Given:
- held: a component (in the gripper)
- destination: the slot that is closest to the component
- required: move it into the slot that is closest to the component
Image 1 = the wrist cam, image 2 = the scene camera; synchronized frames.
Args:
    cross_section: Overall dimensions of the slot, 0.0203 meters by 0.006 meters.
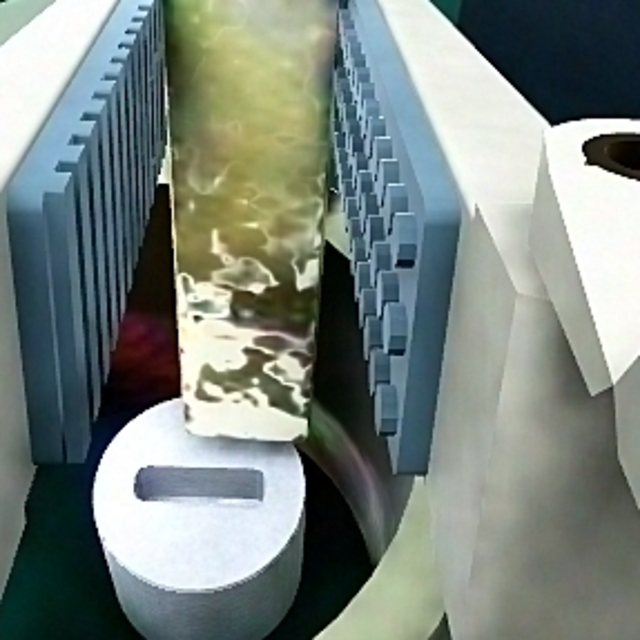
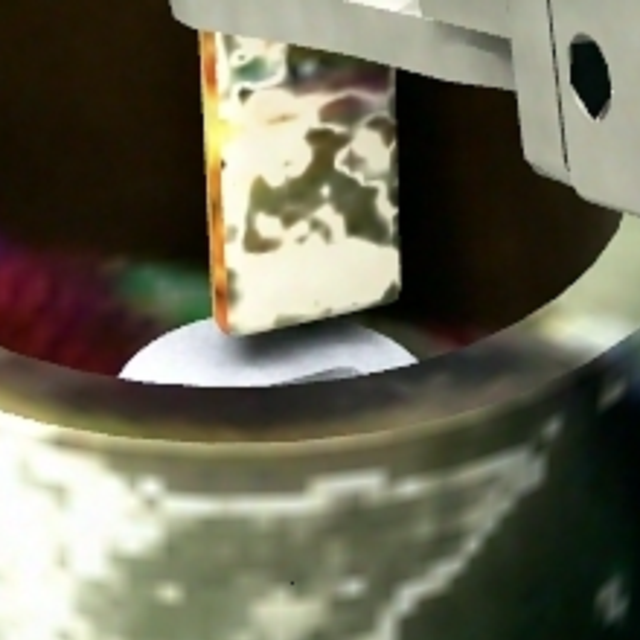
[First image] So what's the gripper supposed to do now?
Swing the component's rear end 8° closer to the camera, pivoting on its bottom. Move the component 8 mm left and 6 mm closer to the camera. Then guide it straight in.

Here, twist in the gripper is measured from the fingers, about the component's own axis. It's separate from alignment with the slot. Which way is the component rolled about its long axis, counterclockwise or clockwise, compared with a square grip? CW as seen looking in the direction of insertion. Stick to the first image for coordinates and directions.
Clockwise
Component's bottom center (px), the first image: (246, 430)
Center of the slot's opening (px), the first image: (200, 484)
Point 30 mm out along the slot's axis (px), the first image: (188, 374)
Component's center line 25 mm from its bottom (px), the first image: (248, 315)
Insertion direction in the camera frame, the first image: [-0.01, 0.67, 0.74]
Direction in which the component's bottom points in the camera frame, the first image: [-0.02, 0.77, 0.64]
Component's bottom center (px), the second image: (307, 316)
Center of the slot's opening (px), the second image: (275, 402)
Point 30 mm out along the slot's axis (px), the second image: (278, 143)
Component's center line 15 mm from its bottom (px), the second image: (302, 179)
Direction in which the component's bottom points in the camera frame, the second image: [0.04, 0.88, 0.47]
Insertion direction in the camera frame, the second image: [0.00, 0.81, 0.59]
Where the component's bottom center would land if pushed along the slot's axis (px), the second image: (306, 347)
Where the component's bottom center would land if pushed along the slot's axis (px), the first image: (247, 443)

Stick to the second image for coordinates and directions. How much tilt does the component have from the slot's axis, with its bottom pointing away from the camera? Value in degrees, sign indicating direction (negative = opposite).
-8

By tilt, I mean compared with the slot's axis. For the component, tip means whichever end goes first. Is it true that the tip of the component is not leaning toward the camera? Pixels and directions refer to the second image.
No
